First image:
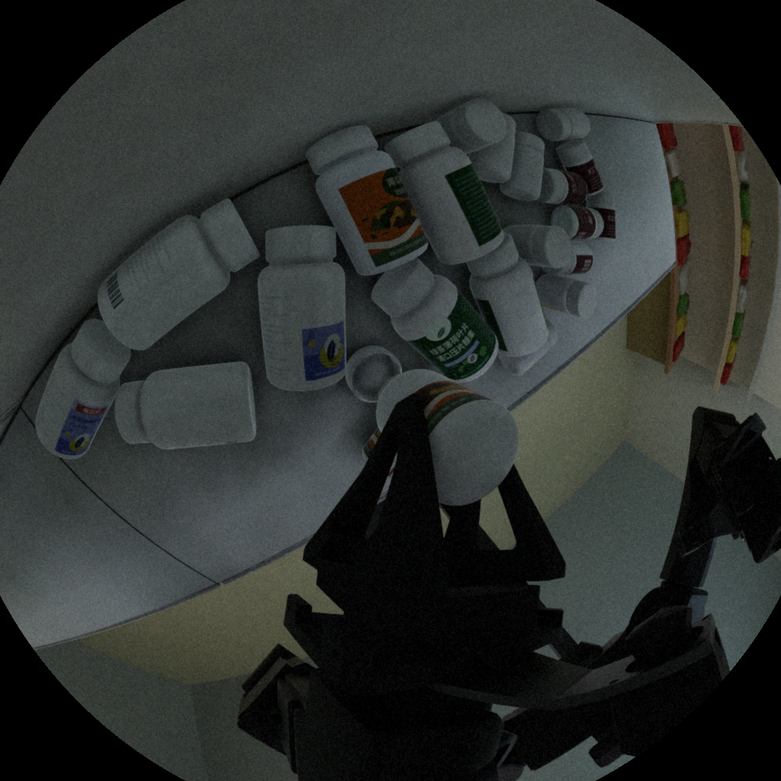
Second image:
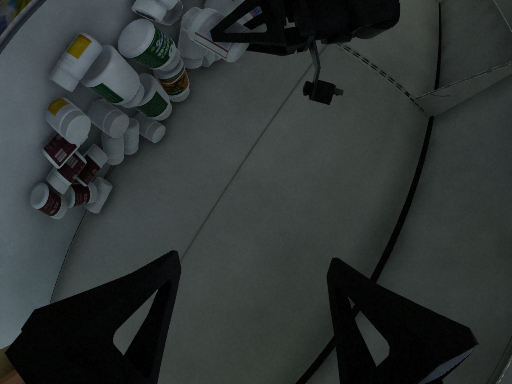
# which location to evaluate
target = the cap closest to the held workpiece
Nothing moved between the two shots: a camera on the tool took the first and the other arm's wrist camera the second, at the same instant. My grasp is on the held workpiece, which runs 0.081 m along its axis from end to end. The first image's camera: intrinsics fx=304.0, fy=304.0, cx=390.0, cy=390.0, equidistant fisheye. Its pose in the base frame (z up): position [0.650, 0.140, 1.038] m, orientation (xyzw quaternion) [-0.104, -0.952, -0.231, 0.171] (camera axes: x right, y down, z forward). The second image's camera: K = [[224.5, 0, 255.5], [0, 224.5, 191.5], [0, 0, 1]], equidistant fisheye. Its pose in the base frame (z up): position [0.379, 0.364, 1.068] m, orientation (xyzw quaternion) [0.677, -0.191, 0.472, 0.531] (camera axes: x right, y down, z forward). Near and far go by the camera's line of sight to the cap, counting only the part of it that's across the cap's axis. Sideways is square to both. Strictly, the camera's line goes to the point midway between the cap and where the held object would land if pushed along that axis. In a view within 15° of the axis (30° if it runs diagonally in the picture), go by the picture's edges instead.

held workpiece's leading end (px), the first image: (403, 399)
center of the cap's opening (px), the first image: (376, 377)
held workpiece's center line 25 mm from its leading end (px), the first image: (420, 413)
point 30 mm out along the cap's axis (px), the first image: (393, 395)
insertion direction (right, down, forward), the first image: [-0.37, -0.40, 0.84]
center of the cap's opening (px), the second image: (172, 12)
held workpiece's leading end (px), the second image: (189, 18)
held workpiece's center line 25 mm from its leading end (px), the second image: (205, 26)
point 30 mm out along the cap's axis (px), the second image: (189, 17)
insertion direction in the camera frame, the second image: [-0.84, -0.54, -0.01]
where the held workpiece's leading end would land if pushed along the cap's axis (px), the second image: (170, 12)
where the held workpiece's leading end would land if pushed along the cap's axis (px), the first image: (383, 378)
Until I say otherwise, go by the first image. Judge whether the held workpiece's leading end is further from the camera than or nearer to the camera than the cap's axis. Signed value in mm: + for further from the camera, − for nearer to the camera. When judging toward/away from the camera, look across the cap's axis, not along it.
3.9
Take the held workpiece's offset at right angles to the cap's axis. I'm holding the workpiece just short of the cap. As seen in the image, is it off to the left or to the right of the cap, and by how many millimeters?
To the right, 2.9 mm
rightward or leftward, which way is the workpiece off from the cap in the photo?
rightward
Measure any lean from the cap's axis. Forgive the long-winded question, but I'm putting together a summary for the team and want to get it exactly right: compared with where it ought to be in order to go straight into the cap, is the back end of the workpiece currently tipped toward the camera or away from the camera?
Toward
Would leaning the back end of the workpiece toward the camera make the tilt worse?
Yes
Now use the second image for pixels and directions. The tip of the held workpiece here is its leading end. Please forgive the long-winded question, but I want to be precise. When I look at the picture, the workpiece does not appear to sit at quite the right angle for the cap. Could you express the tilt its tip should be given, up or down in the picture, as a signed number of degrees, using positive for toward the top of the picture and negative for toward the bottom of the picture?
-7°
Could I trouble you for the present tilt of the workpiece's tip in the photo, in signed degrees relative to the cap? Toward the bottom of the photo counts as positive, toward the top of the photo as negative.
-7°
